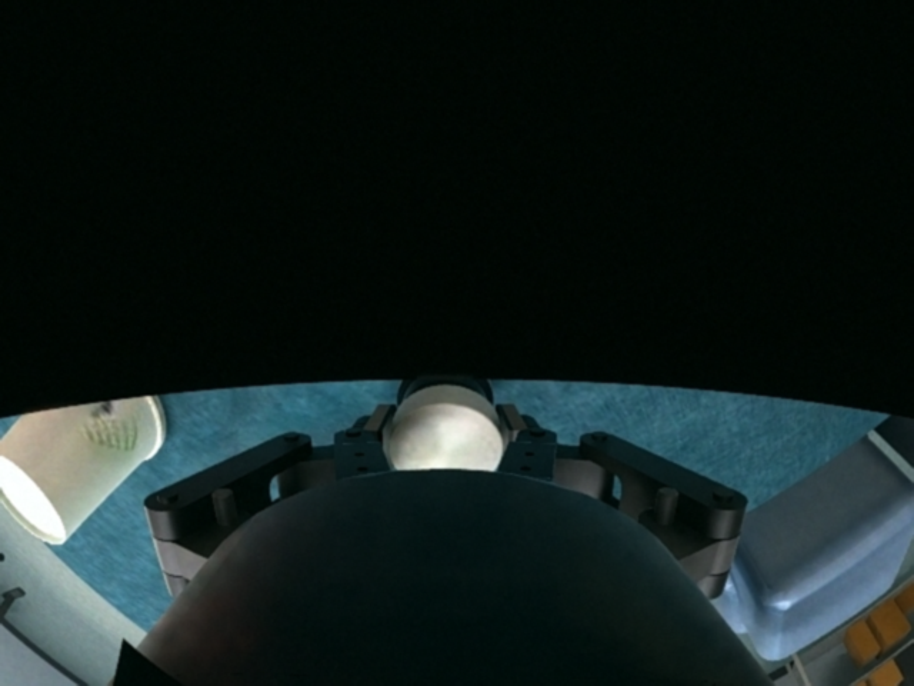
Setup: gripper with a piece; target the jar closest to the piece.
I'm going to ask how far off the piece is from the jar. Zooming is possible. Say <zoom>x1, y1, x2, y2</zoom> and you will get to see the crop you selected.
<zoom>380, 350, 530, 500</zoom>
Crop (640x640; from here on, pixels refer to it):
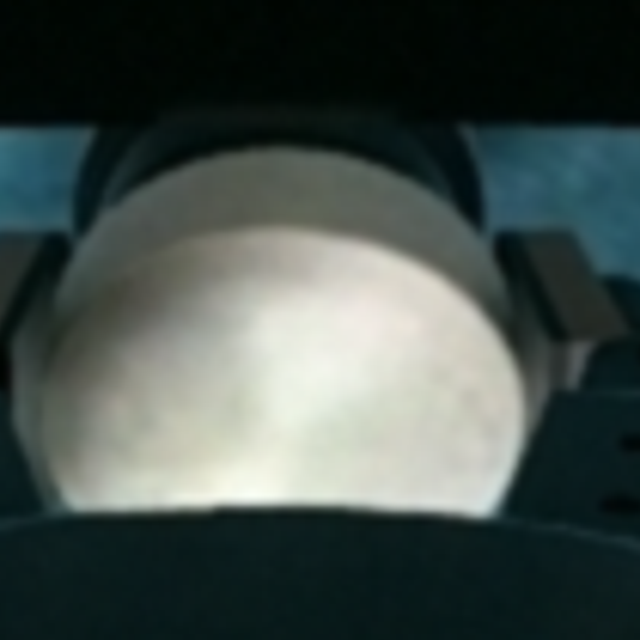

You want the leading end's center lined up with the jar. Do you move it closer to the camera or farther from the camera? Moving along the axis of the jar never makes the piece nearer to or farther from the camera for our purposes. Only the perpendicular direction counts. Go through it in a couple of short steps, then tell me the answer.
Leading end at x=282, y=341, jar at x=276, y=302
Gap along the axis ≈ 8.8 mm
Pushed straight on, it lands at x=283, y=284
Its miss has a component of 18.1 px closer to the camera
Scale that way ≈ 9.05 px/mm
Offset = 18.1 / 9.05 = 2.0 mm
=> Farther

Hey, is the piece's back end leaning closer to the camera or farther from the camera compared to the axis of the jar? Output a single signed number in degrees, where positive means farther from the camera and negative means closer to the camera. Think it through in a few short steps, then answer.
Leading end at x=282, y=341
10 mm back along its center line: x=282, y=414
If it were straight, that would be at x=281, y=412
The difference has a component of 1.7 px farther from the camera
At about 9.49 px/mm, that's 1.7 / 9.49 = 0.2 mm
Its back end leans asin(0.2 / 10) = 1° that way, so its leading end points closer to the camera
=> 1

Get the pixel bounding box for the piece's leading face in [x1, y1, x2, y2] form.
[51, 145, 513, 511]

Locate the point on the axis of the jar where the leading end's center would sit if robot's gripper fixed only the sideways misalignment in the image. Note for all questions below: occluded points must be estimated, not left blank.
x=275, y=360
